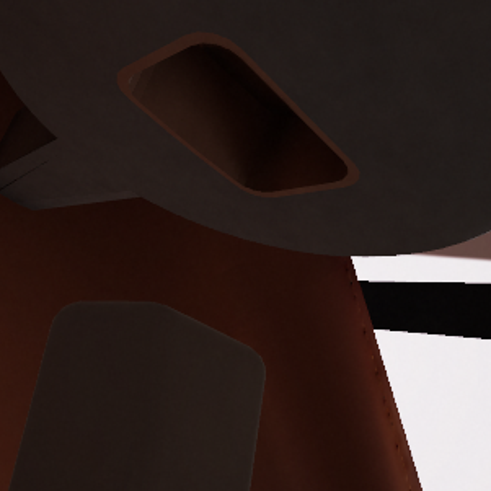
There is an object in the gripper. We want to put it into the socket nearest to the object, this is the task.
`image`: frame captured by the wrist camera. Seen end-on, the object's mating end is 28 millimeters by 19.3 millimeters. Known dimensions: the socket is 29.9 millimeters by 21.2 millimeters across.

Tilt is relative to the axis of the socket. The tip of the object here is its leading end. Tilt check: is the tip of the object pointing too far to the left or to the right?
left

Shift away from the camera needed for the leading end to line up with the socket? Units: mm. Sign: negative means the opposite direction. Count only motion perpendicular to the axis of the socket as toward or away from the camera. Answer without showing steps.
-6

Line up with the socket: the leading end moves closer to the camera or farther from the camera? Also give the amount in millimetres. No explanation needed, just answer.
Closer, 6 mm

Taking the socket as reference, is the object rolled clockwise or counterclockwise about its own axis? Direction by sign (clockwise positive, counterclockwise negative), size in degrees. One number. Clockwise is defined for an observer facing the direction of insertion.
+13

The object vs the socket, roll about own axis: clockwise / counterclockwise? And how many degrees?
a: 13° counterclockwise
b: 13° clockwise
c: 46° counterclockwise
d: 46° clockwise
b
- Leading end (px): (169,324)
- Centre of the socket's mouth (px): (237,130)
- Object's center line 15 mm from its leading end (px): (147,438)
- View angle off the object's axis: 79°
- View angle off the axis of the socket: 59°
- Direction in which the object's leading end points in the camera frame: [0.18, -0.94, 0.30]
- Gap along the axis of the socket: 28 mm
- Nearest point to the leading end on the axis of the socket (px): (167,313)
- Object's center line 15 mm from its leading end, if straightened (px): (128,433)
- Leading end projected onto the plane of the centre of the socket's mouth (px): (234,153)
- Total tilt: 10°
